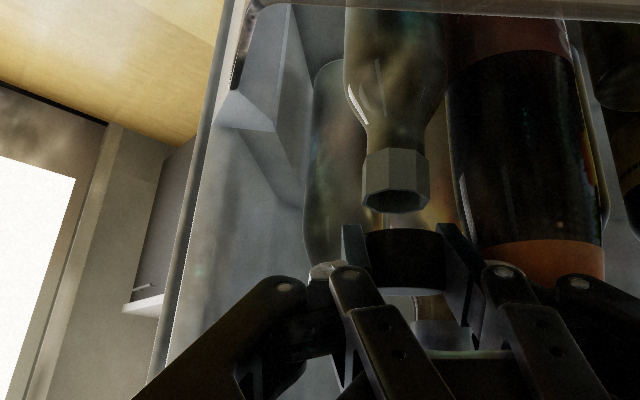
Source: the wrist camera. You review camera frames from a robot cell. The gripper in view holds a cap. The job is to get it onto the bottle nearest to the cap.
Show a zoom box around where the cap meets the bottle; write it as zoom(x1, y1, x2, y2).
zoom(320, 170, 470, 320)
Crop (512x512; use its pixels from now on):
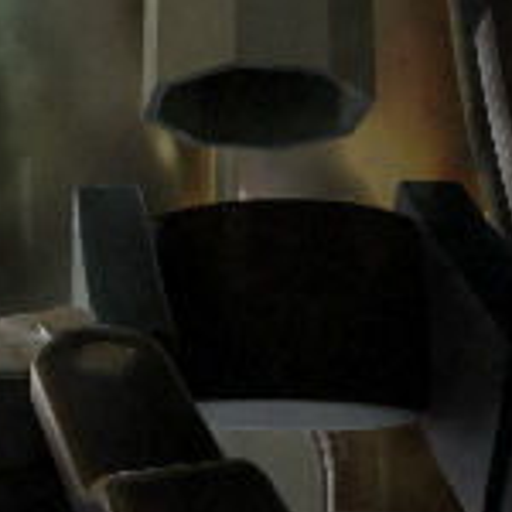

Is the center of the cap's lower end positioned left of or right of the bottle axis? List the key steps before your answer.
Leading end at (278, 231), bottle at (255, 111)
Gap along the axis ≈ 12.3 mm
Pushed straight on, it lands at (276, 126)
Its miss has a component of 21.2 px right
Scale that way ≈ 9.15 px/mm
Offset = 21.2 / 9.15 = 2.3 mm
Final answer: Right

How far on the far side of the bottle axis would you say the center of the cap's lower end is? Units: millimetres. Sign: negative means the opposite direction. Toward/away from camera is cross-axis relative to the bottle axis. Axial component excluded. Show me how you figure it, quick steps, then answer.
Leading end at (278, 231), bottle at (255, 111)
Gap along the axis ≈ 12.3 mm
Pushed straight on, it lands at (276, 126)
Its miss has a component of 15.2 px away from the camera
Scale that way ≈ 3.43 px/mm
Offset = 15.2 / 3.43 = 4.4 mm
Final answer: +4.4

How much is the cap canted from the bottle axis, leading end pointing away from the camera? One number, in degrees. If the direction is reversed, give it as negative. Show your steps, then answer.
If it were straight, the cap would be seen about 72° from end-on
It's seen about 77° from end-on
Its rear end leans 77 - 72 = 5° away from the camera, so its leading end points towards the camera
Final answer: -5

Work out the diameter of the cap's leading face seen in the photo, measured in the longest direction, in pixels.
288

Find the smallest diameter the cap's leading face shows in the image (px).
63

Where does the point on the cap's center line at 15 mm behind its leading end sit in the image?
(281, 369)

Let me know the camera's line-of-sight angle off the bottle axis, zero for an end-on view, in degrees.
67

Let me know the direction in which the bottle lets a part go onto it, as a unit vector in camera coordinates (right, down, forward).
[0.06, -0.92, 0.39]
